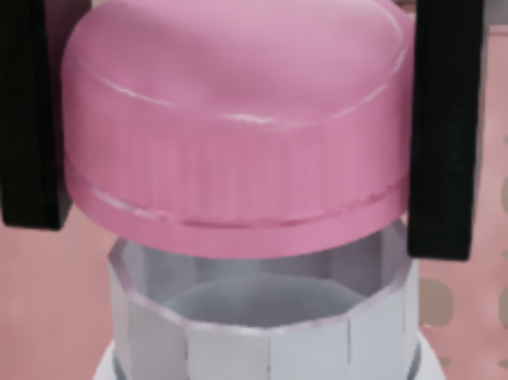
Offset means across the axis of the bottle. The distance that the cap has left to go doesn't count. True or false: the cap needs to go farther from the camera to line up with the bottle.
False
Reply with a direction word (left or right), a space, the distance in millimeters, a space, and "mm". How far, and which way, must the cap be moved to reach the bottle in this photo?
right 2 mm
